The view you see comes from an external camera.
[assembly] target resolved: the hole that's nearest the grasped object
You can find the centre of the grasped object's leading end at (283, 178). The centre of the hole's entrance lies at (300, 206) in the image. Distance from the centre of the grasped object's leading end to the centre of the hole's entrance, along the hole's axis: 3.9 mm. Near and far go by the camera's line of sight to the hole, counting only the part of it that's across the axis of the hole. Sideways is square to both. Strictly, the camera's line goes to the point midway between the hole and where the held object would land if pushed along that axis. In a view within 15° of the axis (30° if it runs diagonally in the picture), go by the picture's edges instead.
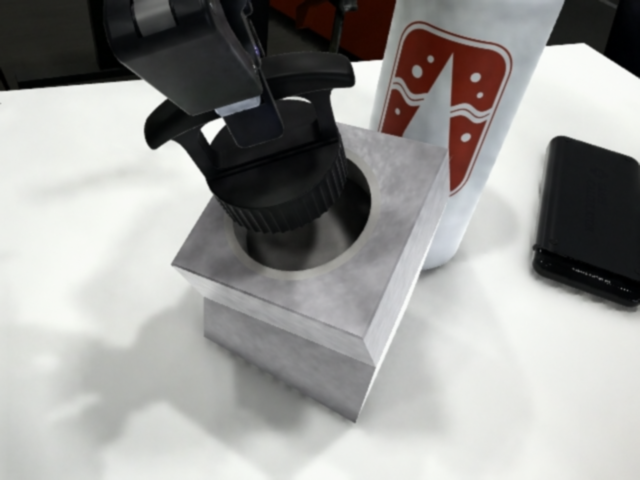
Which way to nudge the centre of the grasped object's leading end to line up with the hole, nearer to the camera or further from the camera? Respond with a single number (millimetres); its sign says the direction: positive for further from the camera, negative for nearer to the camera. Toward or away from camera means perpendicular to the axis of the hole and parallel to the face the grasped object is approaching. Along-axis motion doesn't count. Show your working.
Leading end at (283, 178), hole at (300, 206)
Gap along the axis ≈ 3.9 mm
Pushed straight in, it lands at (285, 182)
Its miss has a component of 27.6 px further from the camera
Scale that way ≈ 1.58 px/mm
Offset = 27.6 / 1.58 = 17.5 mm
Final answer: -17.5
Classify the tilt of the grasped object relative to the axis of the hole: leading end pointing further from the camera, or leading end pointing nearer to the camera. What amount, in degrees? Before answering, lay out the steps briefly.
Leading end at (283, 178)
20 mm back along its center line: (271, 153)
If it were straight, that would be at (272, 155)
The difference has a component of 2.2 px further from the camera
At about 1.58 px/mm, that's 2.2 / 1.58 = 1.4 mm
Its back end leans asin(1.4 / 20) = 4° that way, so its leading end points nearer to the camera
Final answer: nearer, 4 degrees
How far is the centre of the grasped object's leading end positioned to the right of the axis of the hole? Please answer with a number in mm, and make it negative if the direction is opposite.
-1.8
